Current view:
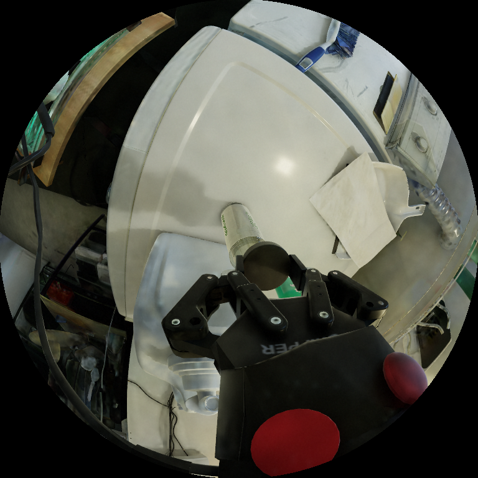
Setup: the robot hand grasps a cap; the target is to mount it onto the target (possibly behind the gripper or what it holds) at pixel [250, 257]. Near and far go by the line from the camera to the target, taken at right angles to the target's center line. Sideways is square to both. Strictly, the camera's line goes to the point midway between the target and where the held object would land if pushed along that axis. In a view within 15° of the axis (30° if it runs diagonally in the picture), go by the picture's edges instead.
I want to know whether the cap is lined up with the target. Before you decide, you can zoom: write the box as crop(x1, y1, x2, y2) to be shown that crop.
crop(210, 200, 310, 300)
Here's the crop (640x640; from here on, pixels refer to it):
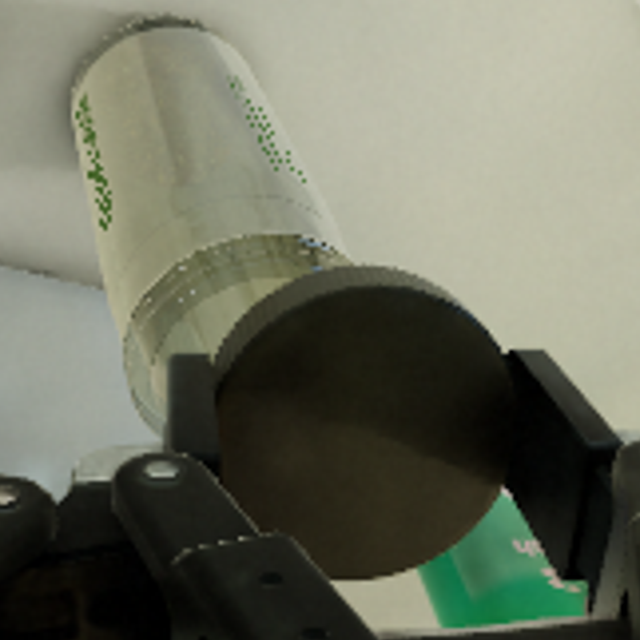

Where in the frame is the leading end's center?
(352, 413)

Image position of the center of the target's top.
(262, 371)

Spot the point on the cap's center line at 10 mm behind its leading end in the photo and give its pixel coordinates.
(364, 436)

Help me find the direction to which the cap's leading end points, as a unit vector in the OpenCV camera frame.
[-0.04, -0.22, 0.97]

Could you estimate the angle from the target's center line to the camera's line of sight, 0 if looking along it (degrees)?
44 degrees

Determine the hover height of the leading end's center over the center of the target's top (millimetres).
12.6 mm

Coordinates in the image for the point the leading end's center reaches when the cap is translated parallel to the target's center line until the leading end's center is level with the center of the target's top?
(331, 364)

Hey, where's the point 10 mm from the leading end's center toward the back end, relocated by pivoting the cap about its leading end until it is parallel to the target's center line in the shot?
(371, 455)

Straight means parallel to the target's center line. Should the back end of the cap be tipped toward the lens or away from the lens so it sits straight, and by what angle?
Away from the lens, 23°

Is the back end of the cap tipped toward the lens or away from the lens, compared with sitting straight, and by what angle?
Toward the lens, 23°

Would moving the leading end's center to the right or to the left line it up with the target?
left

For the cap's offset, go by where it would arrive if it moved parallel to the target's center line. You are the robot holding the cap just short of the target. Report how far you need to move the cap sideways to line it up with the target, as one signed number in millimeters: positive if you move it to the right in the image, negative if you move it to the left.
-11.6 mm

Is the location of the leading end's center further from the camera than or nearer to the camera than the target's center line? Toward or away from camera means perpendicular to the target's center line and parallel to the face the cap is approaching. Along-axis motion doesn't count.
further

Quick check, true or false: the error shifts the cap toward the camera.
False
